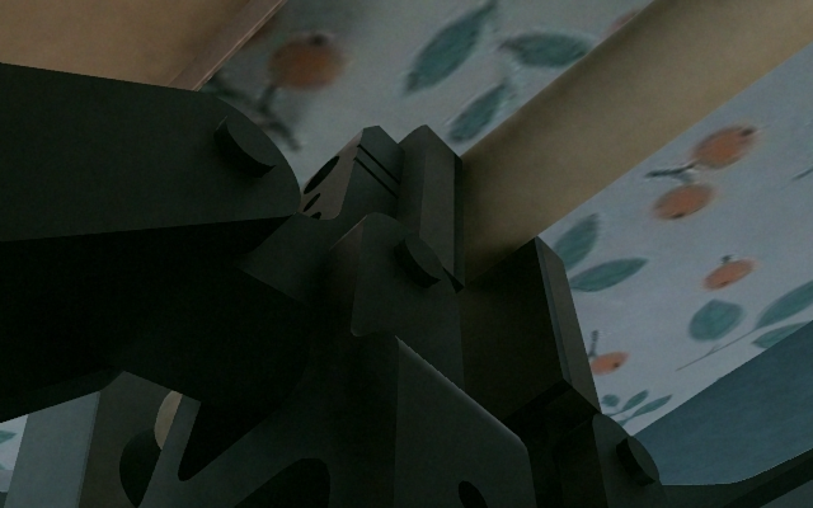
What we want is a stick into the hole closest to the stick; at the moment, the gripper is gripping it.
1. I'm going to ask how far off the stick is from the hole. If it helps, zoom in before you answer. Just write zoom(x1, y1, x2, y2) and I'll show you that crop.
zoom(70, 288, 290, 508)
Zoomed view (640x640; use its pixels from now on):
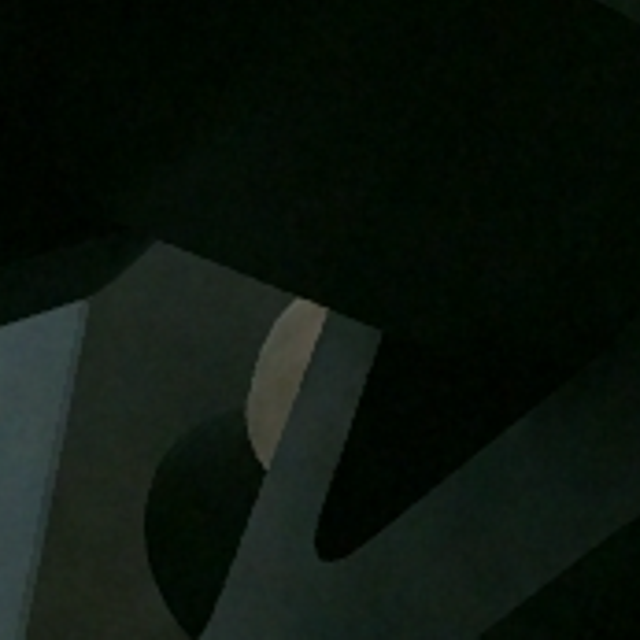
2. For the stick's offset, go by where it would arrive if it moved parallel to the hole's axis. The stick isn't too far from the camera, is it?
Yes, it is.
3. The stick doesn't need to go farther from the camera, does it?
No, it doesn't.
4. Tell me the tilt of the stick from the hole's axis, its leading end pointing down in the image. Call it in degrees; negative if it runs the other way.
-1
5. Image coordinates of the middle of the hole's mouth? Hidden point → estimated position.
(282, 546)
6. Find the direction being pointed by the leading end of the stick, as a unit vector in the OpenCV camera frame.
[-0.70, 0.54, 0.47]
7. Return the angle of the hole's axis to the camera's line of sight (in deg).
40°
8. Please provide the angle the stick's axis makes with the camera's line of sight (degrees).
42°
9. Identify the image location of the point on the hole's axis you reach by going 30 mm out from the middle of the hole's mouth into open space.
(575, 323)
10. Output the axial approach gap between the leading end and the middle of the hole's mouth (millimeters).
5.1 mm
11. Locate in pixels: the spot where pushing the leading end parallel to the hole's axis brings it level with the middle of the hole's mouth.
(272, 465)
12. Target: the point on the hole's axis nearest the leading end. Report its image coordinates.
(328, 511)
